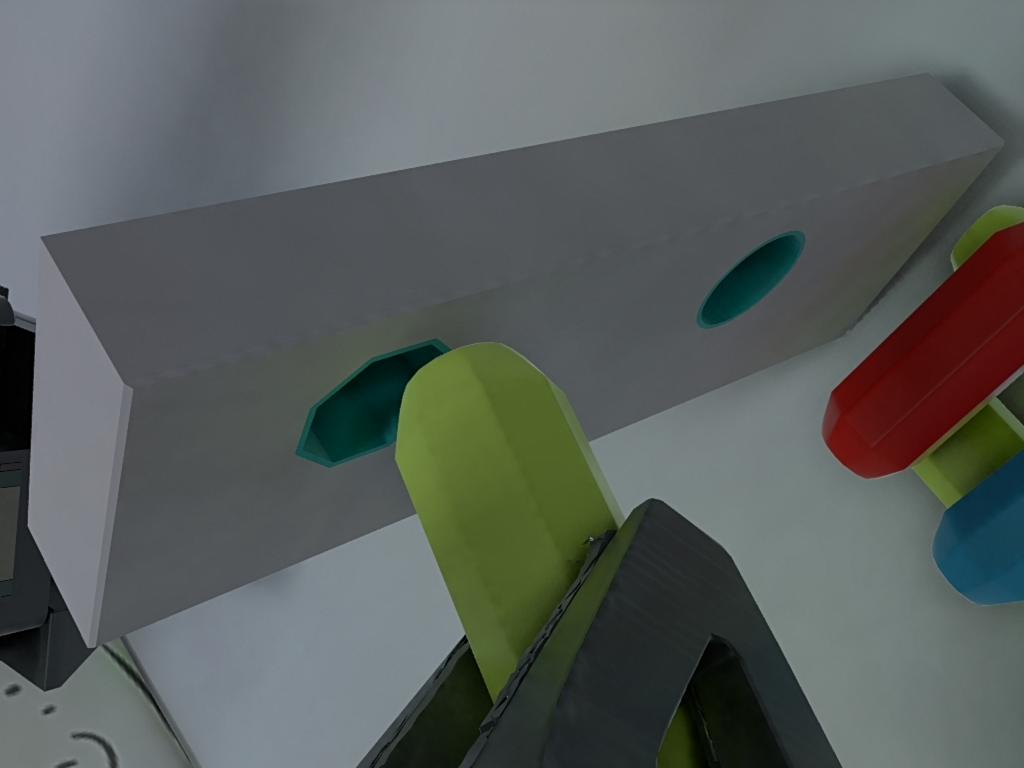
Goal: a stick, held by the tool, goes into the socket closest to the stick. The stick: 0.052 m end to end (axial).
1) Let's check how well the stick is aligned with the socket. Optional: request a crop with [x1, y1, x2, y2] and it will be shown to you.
[140, 150, 720, 730]
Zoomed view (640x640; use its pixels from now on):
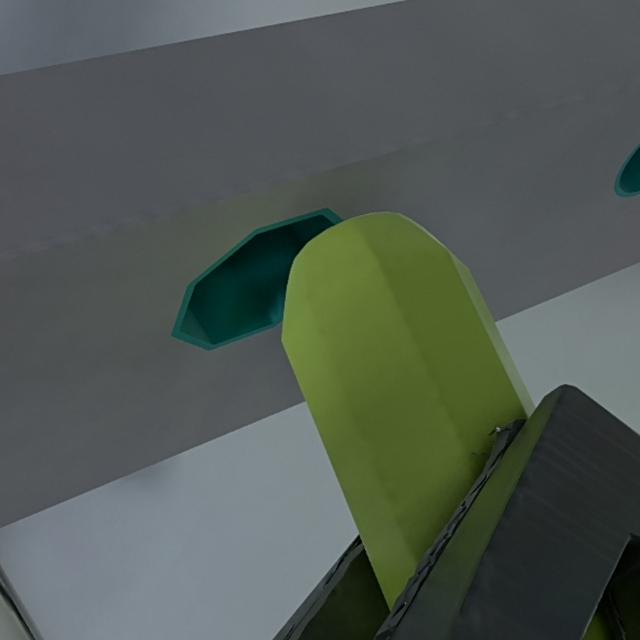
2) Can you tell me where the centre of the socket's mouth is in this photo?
(265, 281)
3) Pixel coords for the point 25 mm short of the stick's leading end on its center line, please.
(450, 470)
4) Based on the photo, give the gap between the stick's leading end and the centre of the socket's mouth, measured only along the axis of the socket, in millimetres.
4.9 mm
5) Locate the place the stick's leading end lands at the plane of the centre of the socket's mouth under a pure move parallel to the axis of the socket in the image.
(325, 211)
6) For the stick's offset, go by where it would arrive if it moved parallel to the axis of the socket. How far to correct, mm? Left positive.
9.3 mm
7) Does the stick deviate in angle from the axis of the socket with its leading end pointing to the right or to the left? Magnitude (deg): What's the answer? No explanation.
Right, 11.2°
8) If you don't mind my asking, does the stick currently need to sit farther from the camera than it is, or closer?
farther
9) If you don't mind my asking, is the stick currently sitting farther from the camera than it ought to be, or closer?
closer
